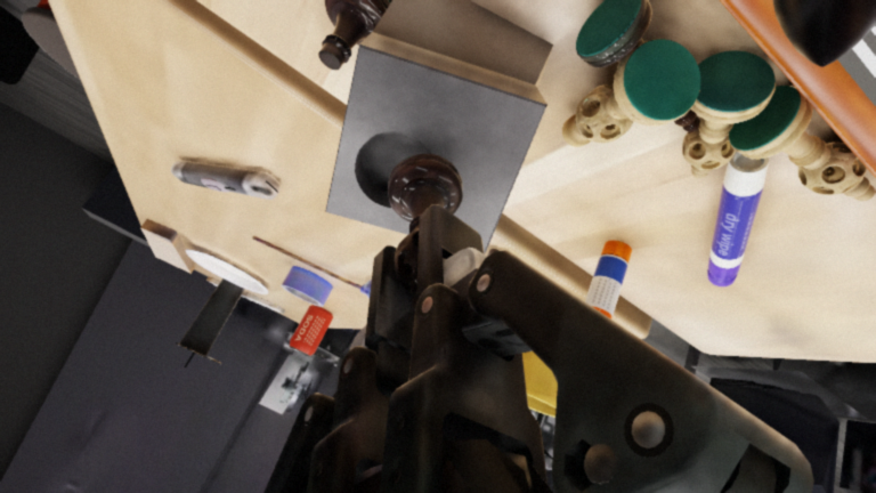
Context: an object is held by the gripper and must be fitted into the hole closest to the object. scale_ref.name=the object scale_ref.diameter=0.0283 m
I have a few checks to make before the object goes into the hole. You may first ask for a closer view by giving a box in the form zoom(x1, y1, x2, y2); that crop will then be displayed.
zoom(280, 40, 540, 300)
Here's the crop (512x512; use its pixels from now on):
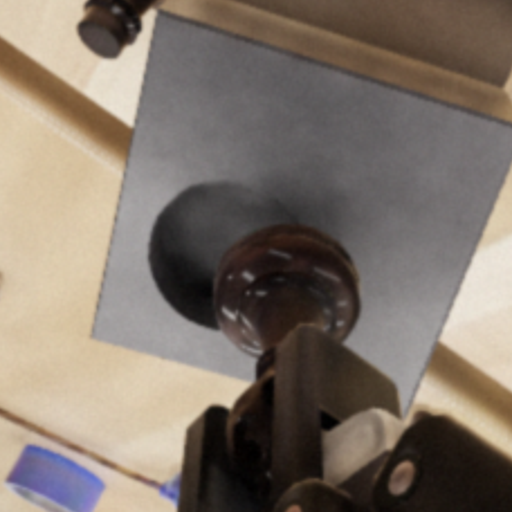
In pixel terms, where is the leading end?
(286, 284)
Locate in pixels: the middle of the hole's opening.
(228, 259)
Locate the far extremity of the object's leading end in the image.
(272, 342)
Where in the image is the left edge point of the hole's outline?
(146, 242)
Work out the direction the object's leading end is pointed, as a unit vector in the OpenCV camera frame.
[-0.04, -0.65, 0.76]
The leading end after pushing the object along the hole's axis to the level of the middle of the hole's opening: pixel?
(289, 259)
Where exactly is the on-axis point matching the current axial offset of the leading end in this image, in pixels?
(221, 284)
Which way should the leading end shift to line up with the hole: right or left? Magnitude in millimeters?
12 mm left
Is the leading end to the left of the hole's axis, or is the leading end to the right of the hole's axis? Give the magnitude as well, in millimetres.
12 mm right
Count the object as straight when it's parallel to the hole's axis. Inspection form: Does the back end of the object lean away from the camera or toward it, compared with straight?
The back end leans 9.0° away from the camera.
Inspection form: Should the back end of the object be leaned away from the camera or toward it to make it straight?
The back end should be leaned 9.0° toward the camera.
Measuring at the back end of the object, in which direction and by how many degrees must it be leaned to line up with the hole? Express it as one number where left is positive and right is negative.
+5.8°
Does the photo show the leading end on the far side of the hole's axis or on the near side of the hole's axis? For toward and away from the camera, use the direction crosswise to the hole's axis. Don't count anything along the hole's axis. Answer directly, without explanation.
Near side
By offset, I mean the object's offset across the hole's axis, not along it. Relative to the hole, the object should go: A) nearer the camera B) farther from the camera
B
